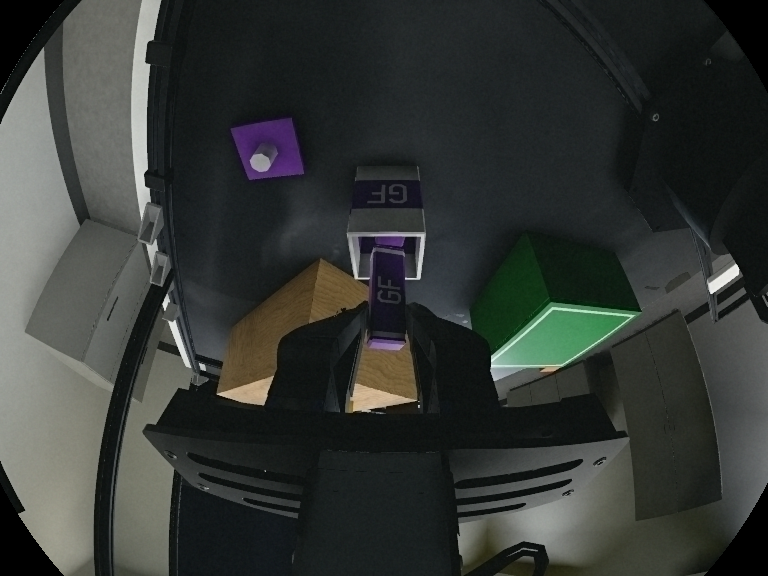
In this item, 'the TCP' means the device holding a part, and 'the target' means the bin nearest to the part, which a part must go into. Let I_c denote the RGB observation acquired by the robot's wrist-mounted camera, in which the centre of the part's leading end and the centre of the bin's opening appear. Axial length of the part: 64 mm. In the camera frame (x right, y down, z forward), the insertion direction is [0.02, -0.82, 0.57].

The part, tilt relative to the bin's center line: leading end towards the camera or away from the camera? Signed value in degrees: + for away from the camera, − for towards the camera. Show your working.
If it were straight, the part would be seen about 48° from end-on
It's seen about 53° from end-on
Its rear end leans 53 - 48 = 5° away from the camera, so its leading end points towards the camera
Final answer: -5
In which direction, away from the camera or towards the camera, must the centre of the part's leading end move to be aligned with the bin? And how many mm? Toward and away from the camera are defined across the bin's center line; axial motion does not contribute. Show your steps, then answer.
Leading end at (387, 251), bin at (386, 258)
Gap along the axis ≈ 3.7 mm
Pushed straight in, it lands at (387, 247)
Its miss has a component of 11.4 px towards the camera
Scale that way ≈ 0.98 px/mm
Offset = 11.4 / 0.98 = 11.6 mm
Final answer: away, 11.6 mm
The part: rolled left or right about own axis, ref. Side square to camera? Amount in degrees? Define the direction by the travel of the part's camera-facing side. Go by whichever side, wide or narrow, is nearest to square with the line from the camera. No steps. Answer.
right, 13 deg
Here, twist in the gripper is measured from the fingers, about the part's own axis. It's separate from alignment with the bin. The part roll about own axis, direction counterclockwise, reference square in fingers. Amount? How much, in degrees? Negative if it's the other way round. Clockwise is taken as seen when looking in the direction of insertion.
-14
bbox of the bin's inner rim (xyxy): [351, 236, 421, 277]
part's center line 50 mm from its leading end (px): (386, 322)
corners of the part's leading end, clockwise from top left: (374, 243), (404, 248), (399, 259), (370, 255)
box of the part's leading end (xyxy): [370, 243, 404, 259]
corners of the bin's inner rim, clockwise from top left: (351, 236), (421, 236), (416, 277), (357, 277)
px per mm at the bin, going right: 1.5
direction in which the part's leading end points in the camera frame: [0.02, -0.87, 0.50]
